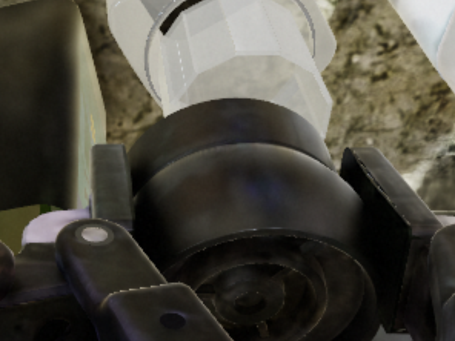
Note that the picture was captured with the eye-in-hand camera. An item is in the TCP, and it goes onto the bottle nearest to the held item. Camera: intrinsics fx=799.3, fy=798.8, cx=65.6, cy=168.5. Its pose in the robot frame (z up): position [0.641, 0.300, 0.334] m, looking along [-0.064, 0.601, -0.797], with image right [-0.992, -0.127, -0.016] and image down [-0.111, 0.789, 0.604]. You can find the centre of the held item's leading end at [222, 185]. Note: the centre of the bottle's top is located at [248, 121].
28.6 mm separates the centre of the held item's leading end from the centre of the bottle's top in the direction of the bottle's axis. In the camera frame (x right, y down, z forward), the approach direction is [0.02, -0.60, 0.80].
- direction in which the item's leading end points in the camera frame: [0.00, -0.63, 0.78]
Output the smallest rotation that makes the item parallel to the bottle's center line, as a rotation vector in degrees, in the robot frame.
[2, 1, 0]
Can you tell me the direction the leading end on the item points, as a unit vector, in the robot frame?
[0.02, -0.03, -1.00]
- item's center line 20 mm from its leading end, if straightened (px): [236, 246]
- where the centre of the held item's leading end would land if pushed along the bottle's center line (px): [206, 114]
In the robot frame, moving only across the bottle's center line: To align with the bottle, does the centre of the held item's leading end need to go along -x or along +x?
-x
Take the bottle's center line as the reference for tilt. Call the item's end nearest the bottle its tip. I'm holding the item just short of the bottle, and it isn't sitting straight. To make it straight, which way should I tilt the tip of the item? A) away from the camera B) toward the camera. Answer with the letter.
A
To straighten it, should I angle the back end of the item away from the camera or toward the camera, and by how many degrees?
Toward the camera, 2 degrees
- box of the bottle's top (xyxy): [167, 49, 331, 184]
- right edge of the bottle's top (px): [331, 99]
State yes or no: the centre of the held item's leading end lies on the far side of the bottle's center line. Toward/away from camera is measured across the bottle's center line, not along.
no
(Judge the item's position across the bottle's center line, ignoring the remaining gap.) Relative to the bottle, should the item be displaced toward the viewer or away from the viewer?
Away from the viewer
